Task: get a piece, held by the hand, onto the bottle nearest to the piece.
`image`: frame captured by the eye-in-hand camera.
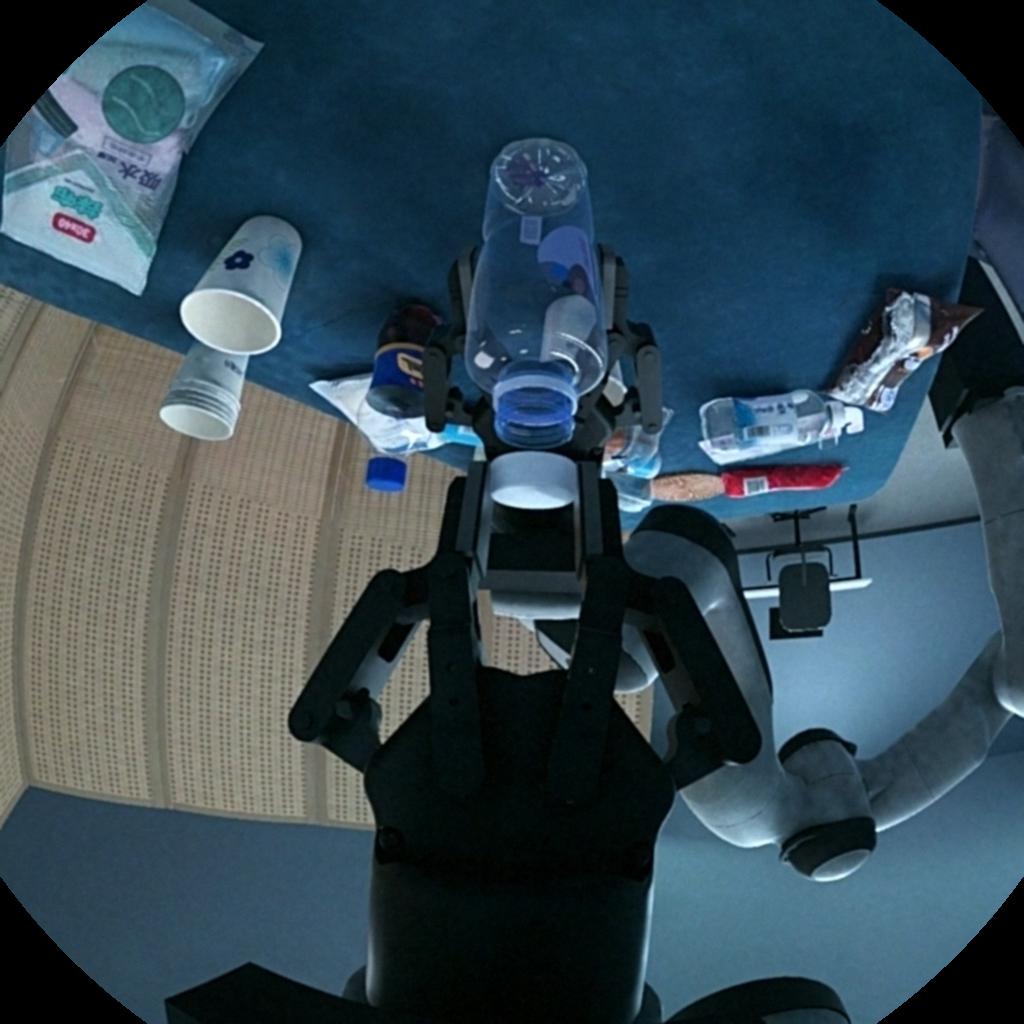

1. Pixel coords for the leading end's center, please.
(533, 467)

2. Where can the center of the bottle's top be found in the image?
(534, 434)

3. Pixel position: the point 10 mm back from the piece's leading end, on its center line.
(533, 493)

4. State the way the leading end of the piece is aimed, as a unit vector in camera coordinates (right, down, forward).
[0.05, -0.97, 0.24]

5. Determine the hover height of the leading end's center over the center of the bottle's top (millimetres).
10.6 mm

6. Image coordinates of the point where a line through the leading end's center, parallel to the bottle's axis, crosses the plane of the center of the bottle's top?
(534, 440)

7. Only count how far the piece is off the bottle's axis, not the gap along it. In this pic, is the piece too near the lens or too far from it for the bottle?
Too far

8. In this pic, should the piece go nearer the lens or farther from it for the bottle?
Nearer

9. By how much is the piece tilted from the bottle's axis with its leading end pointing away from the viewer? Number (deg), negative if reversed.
-1
